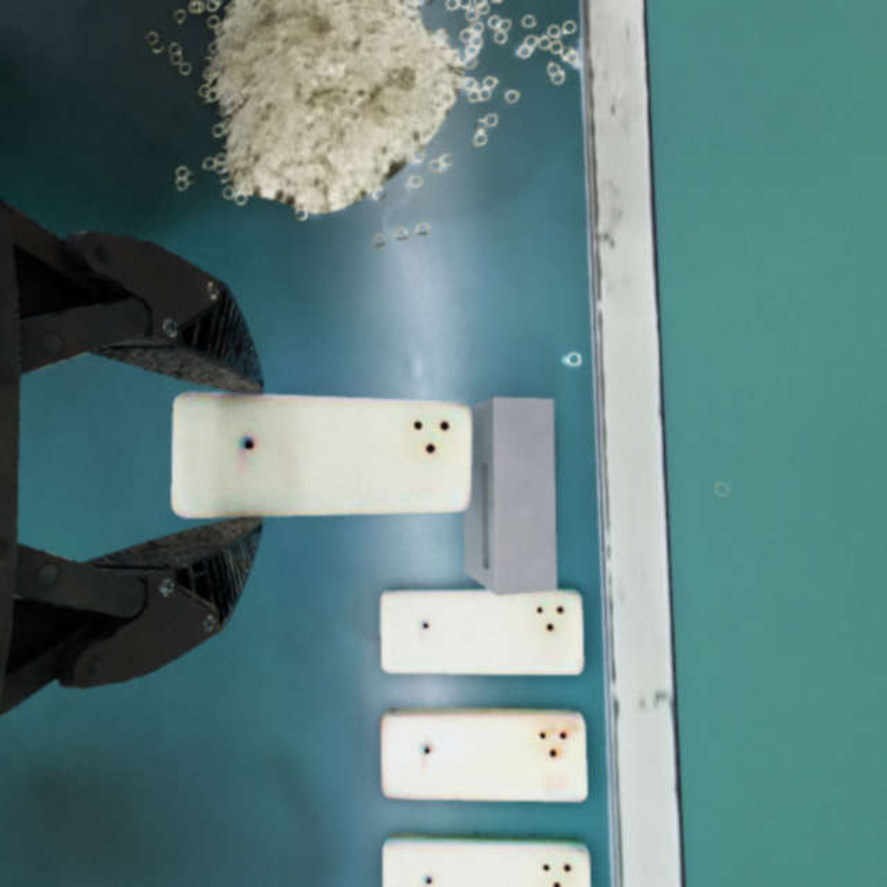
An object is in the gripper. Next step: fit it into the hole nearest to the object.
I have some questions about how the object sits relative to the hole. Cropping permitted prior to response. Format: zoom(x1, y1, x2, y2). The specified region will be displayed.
zoom(90, 230, 530, 670)
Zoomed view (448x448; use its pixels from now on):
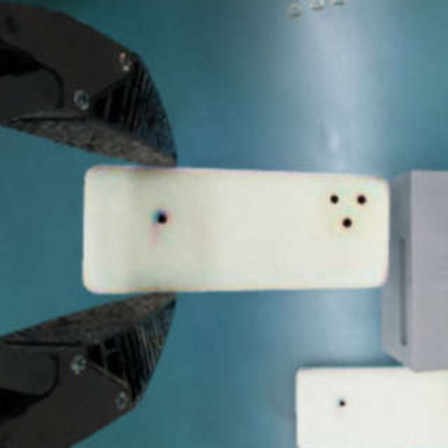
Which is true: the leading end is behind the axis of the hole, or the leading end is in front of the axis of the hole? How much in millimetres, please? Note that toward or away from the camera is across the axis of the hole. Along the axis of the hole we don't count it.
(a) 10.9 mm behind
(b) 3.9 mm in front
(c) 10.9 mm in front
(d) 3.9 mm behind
c
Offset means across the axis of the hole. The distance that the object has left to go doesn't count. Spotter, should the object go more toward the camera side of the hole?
No
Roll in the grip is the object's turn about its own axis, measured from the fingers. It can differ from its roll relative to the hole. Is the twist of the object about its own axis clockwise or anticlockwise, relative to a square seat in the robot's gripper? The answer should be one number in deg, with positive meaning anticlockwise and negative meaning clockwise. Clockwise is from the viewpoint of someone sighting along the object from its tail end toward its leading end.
-1
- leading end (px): [387, 231]
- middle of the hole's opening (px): [402, 291]
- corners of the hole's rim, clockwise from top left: [399, 237], [405, 237], [406, 346], [400, 342]
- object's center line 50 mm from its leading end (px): [275, 230]
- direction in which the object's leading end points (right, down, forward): [0.97, 0.02, 0.26]
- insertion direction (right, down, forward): [0.97, 0.01, 0.26]
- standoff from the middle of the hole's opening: 10.6 mm
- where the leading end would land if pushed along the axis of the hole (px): [409, 231]
